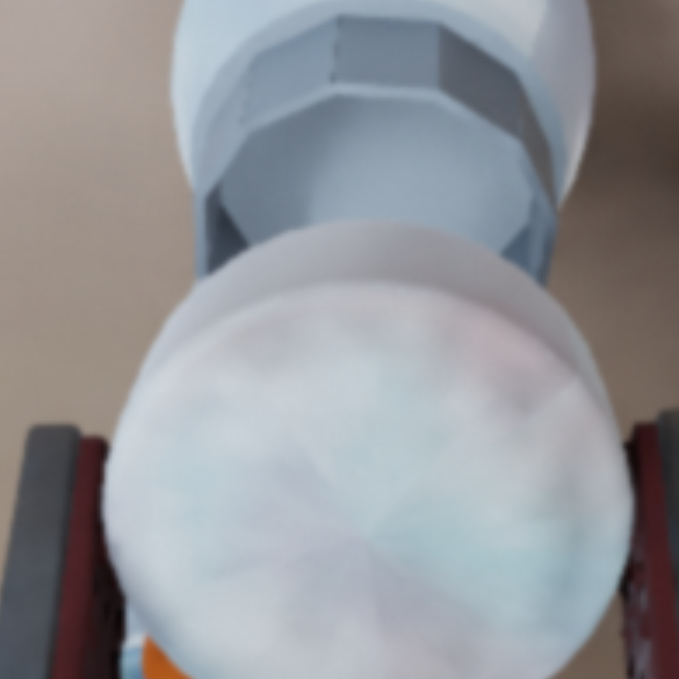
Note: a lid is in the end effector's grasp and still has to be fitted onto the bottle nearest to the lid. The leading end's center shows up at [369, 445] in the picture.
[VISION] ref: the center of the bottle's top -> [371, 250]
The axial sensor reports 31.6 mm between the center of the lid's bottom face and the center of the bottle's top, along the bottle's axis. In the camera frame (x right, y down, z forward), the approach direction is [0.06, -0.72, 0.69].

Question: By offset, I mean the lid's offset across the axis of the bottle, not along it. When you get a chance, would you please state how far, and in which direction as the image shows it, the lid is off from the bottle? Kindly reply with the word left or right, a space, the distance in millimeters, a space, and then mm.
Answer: right 1 mm
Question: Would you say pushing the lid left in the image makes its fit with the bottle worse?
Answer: No
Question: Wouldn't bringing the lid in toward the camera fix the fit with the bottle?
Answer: Yes
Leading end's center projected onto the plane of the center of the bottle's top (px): [378, 271]
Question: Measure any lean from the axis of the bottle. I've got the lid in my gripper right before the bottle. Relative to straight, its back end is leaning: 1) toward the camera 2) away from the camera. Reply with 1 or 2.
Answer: 1
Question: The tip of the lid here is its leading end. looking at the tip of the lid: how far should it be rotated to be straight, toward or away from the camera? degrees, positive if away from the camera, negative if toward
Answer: -17°
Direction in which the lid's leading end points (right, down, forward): [0.05, -0.49, 0.87]
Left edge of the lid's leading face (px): [135, 432]
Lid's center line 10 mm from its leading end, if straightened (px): [365, 511]
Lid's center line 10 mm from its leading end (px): [367, 489]
